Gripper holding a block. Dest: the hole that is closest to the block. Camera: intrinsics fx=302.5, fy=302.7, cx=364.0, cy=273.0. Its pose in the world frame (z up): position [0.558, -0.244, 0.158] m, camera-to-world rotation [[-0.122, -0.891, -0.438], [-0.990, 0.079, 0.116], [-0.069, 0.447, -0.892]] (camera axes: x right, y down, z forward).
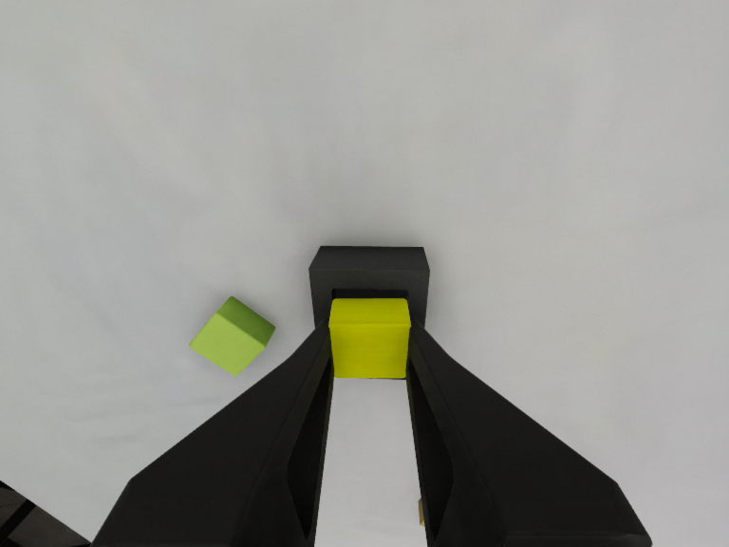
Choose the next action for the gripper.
Swing the block's rear end 3.7° to the left and 7.2° nearer to the camera, pivoting on its leading end. Then guide it straight in.
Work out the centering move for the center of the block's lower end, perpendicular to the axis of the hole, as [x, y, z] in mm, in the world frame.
[0.0, -0.1, 0.0]
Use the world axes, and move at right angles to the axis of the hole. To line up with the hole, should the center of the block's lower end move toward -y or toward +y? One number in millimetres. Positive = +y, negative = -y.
-0.1
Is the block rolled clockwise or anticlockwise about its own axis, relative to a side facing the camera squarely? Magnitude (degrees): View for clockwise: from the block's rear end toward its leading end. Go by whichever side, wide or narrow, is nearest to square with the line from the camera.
0.0°
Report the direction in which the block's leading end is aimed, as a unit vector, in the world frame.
[0.14, 0.04, -0.99]
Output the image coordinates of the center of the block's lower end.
(369, 325)
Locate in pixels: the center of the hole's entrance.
(370, 321)
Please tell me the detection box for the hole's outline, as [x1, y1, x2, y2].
[331, 288, 409, 351]
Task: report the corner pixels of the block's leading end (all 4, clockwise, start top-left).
(332, 297), (407, 297), (402, 349), (336, 349)
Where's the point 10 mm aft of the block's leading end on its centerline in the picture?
(369, 343)
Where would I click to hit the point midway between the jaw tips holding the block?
(369, 328)
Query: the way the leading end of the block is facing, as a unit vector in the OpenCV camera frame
[0.01, -0.56, 0.83]
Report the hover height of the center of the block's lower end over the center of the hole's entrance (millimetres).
2.5
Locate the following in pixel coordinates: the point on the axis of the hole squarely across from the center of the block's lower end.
(369, 325)
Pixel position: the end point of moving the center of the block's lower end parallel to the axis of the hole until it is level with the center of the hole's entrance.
(370, 321)
